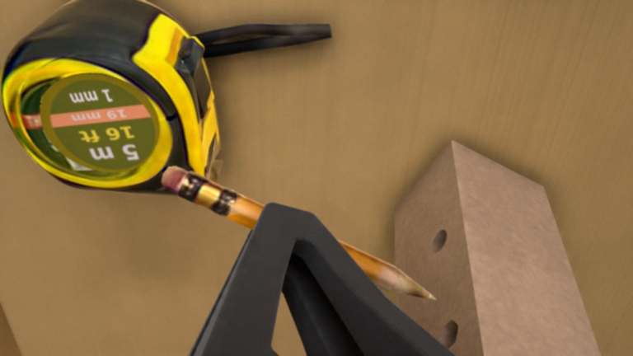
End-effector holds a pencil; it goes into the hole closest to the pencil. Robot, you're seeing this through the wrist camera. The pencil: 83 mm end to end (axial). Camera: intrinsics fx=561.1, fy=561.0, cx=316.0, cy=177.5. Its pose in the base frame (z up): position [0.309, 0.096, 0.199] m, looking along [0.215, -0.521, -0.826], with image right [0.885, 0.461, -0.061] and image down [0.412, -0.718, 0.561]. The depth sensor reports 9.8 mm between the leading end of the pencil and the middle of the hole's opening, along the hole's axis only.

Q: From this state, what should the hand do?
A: Shift the pencil 8.0 mm toward the bottom of the picture and 4.3 mm further from the camera. Then push it straight in.
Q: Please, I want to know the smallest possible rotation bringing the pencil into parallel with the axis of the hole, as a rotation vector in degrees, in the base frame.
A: [0, 2, 0]
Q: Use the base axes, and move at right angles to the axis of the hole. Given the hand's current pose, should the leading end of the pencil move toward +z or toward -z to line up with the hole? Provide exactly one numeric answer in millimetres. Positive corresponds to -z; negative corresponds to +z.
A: -1.9
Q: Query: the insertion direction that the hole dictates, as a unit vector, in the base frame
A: [1.00, 0.00, 0.00]
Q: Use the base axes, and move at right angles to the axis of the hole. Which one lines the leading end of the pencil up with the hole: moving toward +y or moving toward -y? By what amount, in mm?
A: 8.9 mm -y
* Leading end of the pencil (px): (437, 299)
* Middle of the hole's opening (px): (448, 335)
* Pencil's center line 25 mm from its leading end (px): (360, 264)
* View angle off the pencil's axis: 64 deg
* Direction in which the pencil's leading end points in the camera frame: [0.88, 0.44, 0.18]
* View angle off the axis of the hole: 60 deg
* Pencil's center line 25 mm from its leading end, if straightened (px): (360, 266)
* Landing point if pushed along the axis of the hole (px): (465, 312)
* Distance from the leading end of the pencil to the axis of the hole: 9.1 mm
